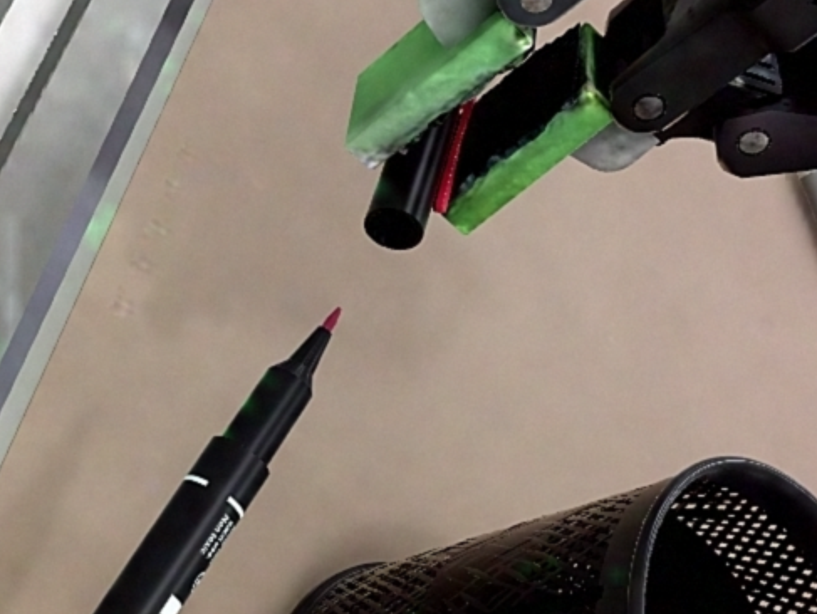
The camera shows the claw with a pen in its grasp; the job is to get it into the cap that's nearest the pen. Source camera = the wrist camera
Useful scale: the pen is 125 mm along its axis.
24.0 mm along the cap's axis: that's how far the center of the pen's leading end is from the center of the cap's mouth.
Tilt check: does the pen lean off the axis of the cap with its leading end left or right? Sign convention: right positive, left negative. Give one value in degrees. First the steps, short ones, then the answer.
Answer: Leading end at [340, 307]
50 mm back along its center line: [174, 554]
If it were straight, that would be at [253, 567]
The difference has a component of 80.8 px left
At about 6.69 px/mm, that's 80.8 / 6.69 = 12.1 mm
Its back end leans asin(12.1 / 50) = 14° that way, so its leading end points right
So: 14
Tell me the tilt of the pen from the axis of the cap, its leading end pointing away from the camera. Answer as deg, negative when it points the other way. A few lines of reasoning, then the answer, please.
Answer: If it were straight, the pen would be seen about 53° from end-on
It's seen about 65° from end-on
Its back end leans 65 - 53 = 12° away from the camera, so its leading end points towards the camera
So: -12
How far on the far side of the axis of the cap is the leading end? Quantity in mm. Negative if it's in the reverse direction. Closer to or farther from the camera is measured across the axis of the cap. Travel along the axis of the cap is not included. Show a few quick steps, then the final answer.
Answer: Leading end at [340, 307], cap at [393, 229]
Gap along the axis ≈ 24.0 mm
Pushed straight in, it lands at [375, 203]
Its miss has a component of 19.5 px towards the camera
Scale that way ≈ 3.81 px/mm
Offset = 19.5 / 3.81 = 5.1 mm
So: -5.1
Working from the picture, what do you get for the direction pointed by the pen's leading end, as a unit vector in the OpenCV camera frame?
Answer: [0.54, -0.78, 0.32]
